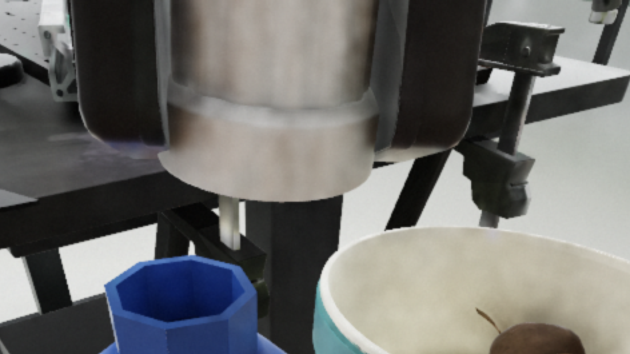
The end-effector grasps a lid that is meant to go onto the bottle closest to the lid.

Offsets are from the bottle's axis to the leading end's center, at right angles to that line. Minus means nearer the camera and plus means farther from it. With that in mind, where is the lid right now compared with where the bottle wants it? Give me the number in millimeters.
+2.4 mm
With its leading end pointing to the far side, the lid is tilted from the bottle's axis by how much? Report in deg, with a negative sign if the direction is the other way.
+1
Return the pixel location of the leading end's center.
(265, 160)
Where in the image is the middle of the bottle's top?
(180, 287)
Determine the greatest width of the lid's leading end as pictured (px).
213
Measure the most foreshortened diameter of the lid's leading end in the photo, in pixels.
75
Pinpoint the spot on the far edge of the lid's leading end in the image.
(258, 126)
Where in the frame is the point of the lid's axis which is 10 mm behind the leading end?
(271, 53)
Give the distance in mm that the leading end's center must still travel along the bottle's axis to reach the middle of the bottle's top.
14.0 mm
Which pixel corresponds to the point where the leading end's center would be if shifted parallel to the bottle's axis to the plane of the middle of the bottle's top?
(265, 276)
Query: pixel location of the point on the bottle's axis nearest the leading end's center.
(167, 169)
